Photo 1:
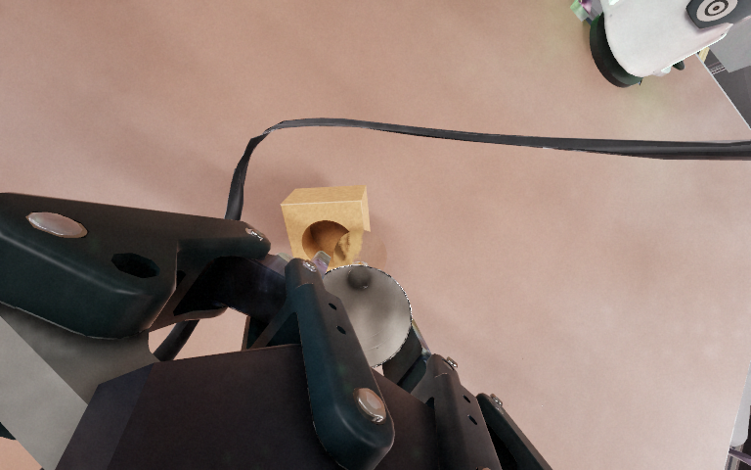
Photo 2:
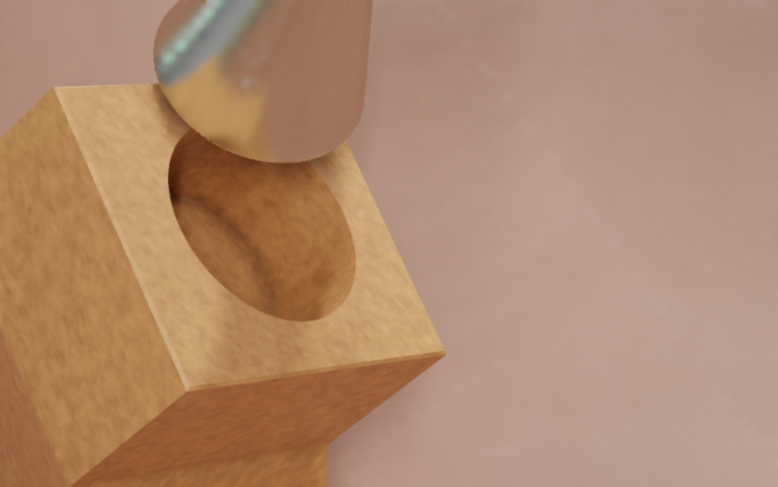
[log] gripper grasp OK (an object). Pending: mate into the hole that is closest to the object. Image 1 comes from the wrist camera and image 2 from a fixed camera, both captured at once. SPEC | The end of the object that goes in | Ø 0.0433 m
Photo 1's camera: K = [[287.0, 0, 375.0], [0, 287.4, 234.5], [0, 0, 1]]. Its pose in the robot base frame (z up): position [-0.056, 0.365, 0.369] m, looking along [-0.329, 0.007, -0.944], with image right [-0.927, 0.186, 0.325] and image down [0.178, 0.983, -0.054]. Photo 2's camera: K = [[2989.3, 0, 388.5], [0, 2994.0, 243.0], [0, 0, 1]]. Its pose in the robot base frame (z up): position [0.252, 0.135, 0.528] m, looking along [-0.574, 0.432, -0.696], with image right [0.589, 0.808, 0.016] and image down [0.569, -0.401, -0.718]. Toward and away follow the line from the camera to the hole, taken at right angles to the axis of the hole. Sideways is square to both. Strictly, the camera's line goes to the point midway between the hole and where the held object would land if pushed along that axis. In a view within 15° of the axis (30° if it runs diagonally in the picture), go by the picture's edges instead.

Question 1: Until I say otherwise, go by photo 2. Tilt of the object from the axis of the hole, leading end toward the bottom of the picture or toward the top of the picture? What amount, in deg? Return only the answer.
14° down
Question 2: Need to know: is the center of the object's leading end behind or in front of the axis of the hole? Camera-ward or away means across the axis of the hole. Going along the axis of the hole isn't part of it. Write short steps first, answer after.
Photo 2: leading end at [259, 73], hole at [263, 219]
Photo 1: leading end at [360, 256], hole at [328, 244]
Let g be the gap along the axis, d the offset away from photo 2's camera, and s the offset downward in photo 2
s ≈ -21.9 mm
In photo 2 it looks 17.9 mm out along the axis: 0.78 g + 0.63 d + 0.02 s = 17.9
In photo 1 it looks 27.4 mm across the axis (right is positive): 0.81 d - 0.59 s = 27.4
Solving: g = 9.1 mm, d = 17.9 mm
=> behind
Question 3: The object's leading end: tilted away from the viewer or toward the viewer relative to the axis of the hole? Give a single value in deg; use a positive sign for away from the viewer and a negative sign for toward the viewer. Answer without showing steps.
13
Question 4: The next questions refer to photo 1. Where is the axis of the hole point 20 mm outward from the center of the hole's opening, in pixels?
[322, 257]
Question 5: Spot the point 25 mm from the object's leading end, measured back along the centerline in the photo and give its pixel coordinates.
[359, 264]
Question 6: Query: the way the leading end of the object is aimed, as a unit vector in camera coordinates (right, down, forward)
[-0.04, -0.16, 0.99]
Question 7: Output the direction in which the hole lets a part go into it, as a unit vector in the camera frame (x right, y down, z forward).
[0.06, -0.46, 0.89]
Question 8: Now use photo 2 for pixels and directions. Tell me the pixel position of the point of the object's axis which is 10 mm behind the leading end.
[274, 42]
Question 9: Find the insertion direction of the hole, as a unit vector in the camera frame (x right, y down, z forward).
[-0.62, 0.50, 0.61]
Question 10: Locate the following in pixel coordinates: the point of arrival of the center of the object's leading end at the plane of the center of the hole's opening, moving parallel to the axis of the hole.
[232, 97]
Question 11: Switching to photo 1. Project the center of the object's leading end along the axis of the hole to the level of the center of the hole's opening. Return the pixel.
[361, 250]
